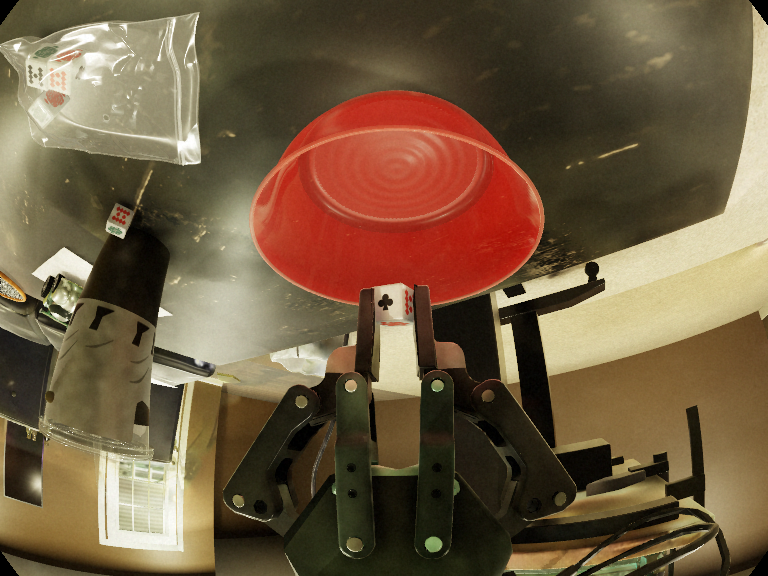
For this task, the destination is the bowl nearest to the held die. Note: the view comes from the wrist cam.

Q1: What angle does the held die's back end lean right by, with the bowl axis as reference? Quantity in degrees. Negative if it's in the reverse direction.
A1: 0

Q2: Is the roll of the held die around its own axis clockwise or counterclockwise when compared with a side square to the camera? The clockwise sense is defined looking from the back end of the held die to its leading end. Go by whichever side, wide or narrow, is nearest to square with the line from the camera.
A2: counterclockwise

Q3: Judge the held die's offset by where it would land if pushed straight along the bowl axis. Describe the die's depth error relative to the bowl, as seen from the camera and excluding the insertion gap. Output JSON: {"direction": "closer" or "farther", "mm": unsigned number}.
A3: {"direction": "farther", "mm": 19.8}

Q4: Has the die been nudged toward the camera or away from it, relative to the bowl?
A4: Away from it

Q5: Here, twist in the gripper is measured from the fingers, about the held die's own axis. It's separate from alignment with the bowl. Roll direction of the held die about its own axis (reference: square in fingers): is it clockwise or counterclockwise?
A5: counterclockwise

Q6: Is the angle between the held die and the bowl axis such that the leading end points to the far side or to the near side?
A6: near side

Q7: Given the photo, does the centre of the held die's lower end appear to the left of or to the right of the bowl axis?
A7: left

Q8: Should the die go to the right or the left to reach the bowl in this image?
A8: The right
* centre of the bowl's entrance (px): (396, 250)
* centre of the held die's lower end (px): (393, 288)
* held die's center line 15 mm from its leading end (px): (394, 322)
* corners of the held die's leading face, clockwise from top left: (369, 286), (401, 281), (417, 290), (386, 295)
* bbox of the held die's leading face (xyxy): [369, 281, 417, 295]
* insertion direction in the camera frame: [0.01, -0.89, 0.45]
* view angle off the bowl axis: 57°
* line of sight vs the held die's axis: 74°
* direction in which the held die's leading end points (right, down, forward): [0.00, -0.96, 0.28]
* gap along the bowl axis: 7.4 mm
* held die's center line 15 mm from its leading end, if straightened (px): (394, 320)
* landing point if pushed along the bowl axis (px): (393, 274)
